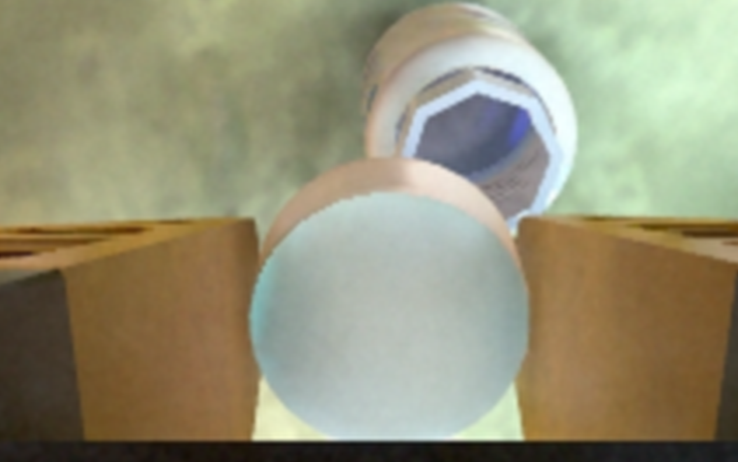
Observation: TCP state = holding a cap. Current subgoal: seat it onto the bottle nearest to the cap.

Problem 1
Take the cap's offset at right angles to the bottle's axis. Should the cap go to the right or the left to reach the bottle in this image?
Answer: The right
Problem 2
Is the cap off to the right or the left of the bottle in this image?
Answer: The left
